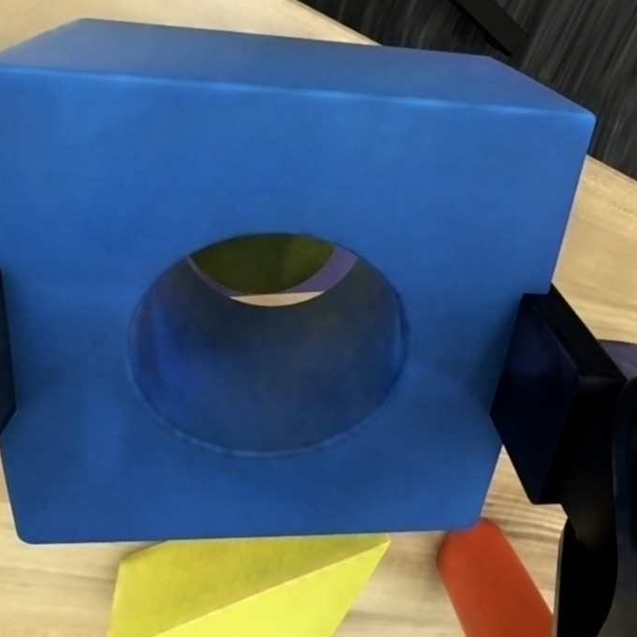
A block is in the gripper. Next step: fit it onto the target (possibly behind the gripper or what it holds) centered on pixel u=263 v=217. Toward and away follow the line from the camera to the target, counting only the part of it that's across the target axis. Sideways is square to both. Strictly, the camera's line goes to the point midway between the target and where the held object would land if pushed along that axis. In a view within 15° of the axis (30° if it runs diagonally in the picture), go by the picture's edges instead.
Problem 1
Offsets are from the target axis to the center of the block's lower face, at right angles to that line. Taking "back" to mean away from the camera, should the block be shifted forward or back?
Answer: back
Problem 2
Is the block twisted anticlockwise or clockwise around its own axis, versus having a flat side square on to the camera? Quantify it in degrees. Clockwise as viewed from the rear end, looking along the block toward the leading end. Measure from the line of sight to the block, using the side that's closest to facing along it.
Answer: clockwise, 2.4°
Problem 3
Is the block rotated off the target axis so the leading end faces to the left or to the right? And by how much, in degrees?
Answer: right, 11.7°
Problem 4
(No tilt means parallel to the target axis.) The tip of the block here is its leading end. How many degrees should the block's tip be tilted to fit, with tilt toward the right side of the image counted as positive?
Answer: -11.7°
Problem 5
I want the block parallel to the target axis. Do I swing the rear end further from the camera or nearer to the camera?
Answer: nearer
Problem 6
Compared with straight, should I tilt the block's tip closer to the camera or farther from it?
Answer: Farther from the camera.
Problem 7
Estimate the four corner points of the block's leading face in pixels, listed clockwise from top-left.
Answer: (60, 14), (493, 55), (426, 375), (91, 373)
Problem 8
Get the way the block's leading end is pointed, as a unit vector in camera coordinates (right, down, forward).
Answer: [-0.11, -0.39, 0.91]
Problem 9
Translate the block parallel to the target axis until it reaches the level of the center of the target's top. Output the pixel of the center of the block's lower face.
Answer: (267, 208)
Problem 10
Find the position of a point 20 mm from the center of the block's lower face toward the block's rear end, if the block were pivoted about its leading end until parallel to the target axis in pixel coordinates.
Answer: (292, 263)
